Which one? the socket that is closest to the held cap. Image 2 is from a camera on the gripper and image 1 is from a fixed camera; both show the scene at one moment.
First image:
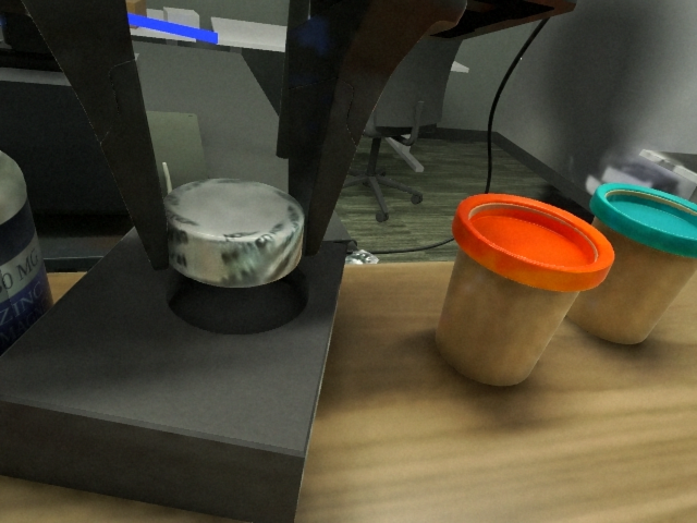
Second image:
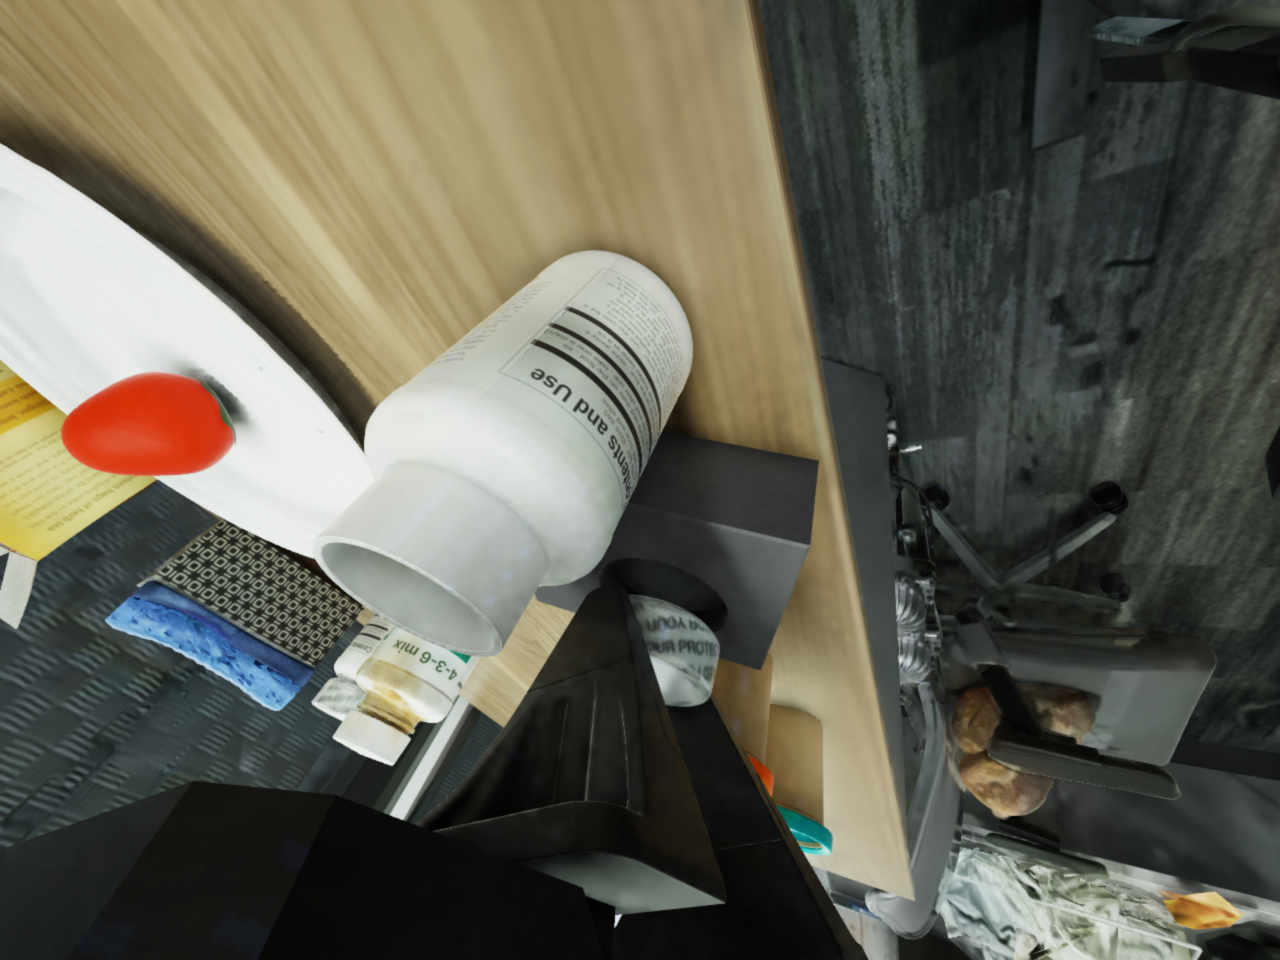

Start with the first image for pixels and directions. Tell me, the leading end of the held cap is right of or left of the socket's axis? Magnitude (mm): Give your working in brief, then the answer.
Leading end at (234, 253), socket at (239, 285)
Gap along the axis ≈ 10.3 mm
Pushed straight in, it lands at (233, 281)
Its miss has a component of 5.9 px left
Scale that way ≈ 3.33 px/mm
Offset = 5.9 / 3.33 = 1.8 mm
Answer: left, 1.8 mm
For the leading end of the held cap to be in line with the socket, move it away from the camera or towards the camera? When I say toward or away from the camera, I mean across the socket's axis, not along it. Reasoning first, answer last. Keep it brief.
The first image: leading end at (234, 253), socket at (239, 285)
The second image: leading end at (656, 626), socket at (661, 599)
Let g be the gap along the axis, d the offset away from the first image's camera, and s the offset to the right in the first image
s ≈ -1.8 mm
In the first image it looks 9.5 mm out along the axis: 0.8 g + 0.61 d = 9.5
In the second image it looks 1.2 mm across the axis (right is positive): 0.9 d + 0.43 s = 1.2
Solving: g = 10.2 mm, d = 2.2 mm
Answer: towards
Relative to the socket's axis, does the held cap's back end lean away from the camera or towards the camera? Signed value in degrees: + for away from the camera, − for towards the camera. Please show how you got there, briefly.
If it were straight, the held cap would be seen about 57° from end-on
It's seen about 59° from end-on
Its back end leans 59 - 57 = 2° away from the camera, so its leading end points towards the camera
Answer: 2
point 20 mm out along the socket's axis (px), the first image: (241, 229)
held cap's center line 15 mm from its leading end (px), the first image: (236, 208)
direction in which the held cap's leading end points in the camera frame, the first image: [-0.16, 0.84, 0.51]
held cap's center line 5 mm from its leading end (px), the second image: (652, 641)
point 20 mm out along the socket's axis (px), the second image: (641, 657)
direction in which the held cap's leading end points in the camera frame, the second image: [0.29, -0.70, 0.65]
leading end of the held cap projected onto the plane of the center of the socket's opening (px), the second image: (666, 597)
